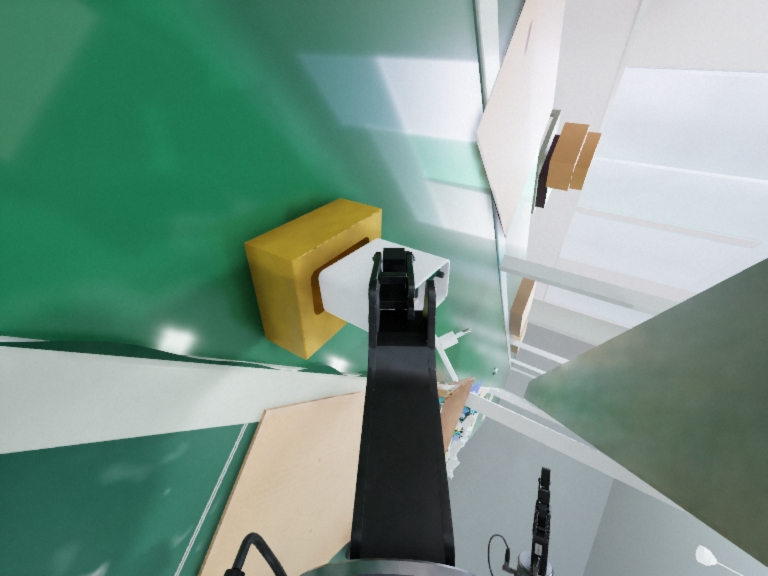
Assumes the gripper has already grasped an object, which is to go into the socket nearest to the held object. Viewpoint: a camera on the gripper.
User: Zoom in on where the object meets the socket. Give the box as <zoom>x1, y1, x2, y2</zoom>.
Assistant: <zoom>260, 150, 480, 370</zoom>
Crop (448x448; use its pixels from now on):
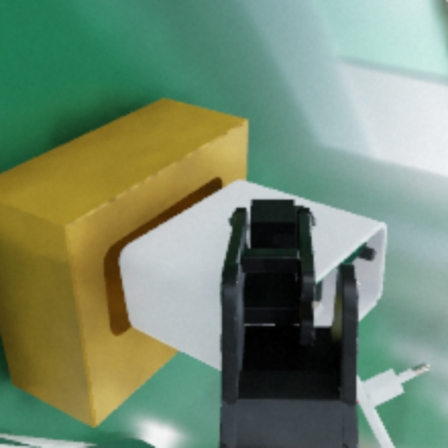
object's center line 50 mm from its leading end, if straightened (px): (326, 299)
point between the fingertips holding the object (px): (286, 269)
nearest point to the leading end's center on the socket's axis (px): (188, 259)
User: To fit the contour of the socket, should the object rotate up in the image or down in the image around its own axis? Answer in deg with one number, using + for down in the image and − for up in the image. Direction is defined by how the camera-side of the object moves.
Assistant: -1.5
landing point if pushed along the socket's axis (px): (170, 243)
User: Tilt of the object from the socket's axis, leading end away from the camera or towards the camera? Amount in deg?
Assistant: away, 6.9°
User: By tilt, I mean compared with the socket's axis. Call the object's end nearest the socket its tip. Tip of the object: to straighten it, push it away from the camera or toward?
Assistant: Toward
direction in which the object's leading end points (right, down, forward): [-0.79, -0.31, 0.52]
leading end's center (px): (188, 249)
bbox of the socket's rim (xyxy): [101, 172, 222, 342]
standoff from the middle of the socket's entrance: 7.2 mm
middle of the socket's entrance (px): (170, 252)
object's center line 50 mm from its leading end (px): (317, 300)
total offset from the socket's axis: 3.6 mm
